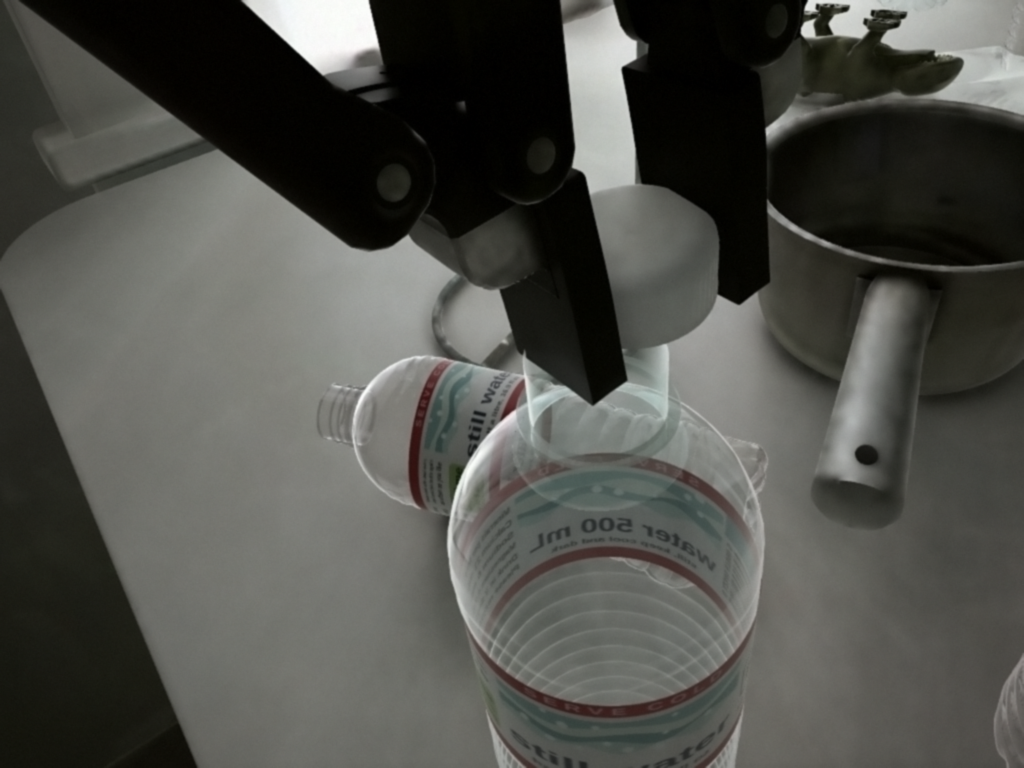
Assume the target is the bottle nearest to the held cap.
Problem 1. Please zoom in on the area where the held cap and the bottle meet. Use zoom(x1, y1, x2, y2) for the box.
zoom(380, 100, 840, 560)
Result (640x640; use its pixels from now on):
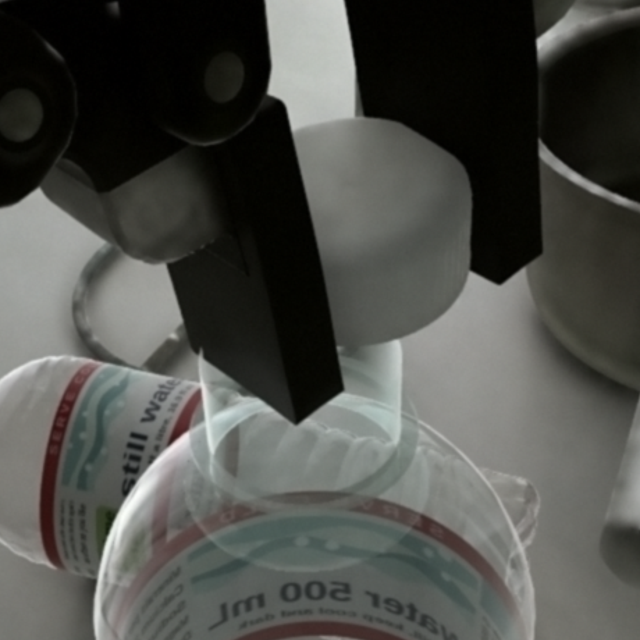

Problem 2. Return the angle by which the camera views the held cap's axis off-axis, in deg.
46°

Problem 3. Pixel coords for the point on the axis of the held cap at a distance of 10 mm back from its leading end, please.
[349, 196]

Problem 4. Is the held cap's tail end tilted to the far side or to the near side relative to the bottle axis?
near side

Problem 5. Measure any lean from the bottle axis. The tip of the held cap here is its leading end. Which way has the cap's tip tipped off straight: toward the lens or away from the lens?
Away from the lens, by 8°.

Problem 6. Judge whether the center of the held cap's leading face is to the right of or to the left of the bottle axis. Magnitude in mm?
right, 6 mm

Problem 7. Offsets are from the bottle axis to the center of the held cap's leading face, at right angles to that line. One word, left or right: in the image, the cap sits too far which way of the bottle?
right

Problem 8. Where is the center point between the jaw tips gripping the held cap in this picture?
[371, 308]

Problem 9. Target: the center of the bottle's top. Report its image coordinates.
[302, 424]

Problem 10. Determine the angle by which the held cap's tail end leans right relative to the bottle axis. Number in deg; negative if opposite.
-1

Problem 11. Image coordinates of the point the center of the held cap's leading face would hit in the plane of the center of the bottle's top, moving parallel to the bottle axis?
[352, 372]

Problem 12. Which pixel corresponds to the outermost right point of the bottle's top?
[419, 420]

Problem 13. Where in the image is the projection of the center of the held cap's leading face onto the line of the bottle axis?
[297, 311]

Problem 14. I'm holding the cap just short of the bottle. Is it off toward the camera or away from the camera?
It's off away from the camera.

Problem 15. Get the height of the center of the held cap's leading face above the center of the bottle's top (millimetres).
18 mm

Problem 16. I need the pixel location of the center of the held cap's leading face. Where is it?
[351, 260]
